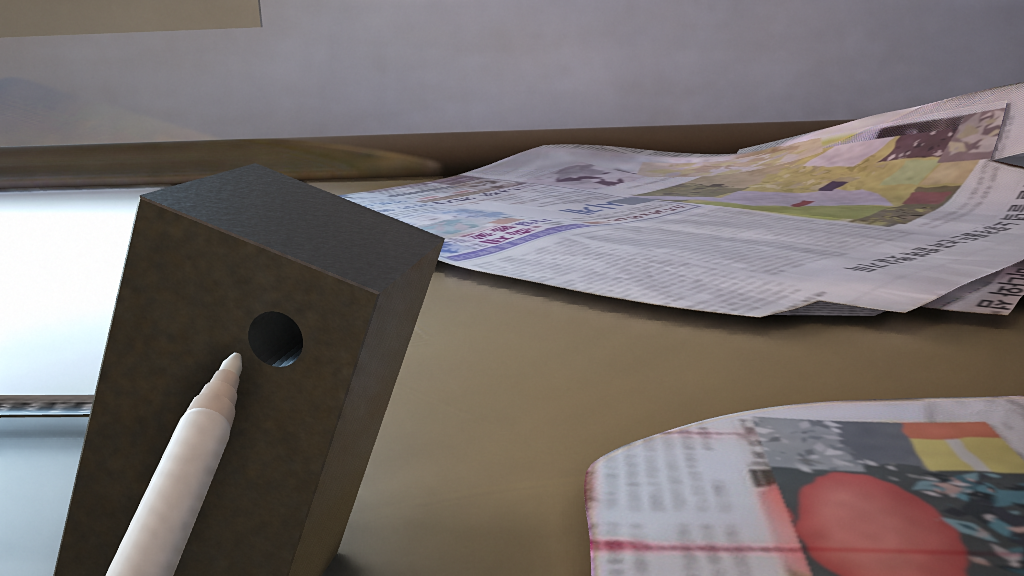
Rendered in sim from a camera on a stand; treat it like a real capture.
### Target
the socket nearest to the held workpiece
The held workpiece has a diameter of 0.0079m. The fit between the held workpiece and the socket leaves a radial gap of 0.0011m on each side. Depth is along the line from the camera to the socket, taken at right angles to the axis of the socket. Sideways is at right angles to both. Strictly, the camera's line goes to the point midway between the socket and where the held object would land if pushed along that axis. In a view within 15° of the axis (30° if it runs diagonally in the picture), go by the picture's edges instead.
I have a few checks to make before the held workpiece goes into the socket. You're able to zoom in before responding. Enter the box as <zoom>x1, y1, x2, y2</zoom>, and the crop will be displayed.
<zoom>120, 230, 390, 500</zoom>
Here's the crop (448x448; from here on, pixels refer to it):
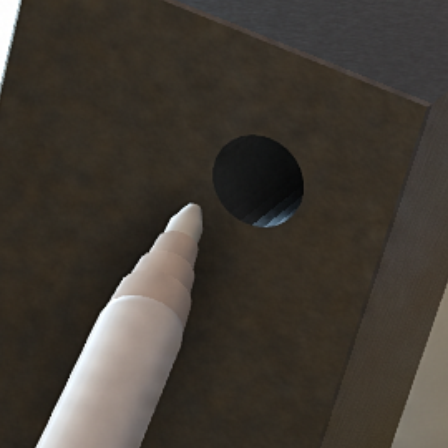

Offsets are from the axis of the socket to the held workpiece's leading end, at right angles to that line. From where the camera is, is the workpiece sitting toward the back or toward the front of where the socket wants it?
back

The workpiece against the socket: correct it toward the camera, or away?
toward the camera

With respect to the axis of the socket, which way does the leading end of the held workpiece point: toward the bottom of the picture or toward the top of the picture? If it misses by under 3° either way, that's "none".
Up

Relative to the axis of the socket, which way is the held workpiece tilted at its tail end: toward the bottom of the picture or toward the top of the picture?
Down
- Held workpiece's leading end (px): (194, 207)
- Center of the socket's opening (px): (258, 181)
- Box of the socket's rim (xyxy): [212, 134, 303, 227]
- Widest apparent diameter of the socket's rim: 98 px
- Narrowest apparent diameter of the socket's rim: 85 px
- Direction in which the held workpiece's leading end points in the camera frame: [0.04, -0.59, 0.80]
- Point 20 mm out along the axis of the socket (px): (166, 248)
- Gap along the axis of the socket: 2.5 mm
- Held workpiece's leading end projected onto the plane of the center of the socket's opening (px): (205, 199)
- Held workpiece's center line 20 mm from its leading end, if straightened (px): (93, 278)
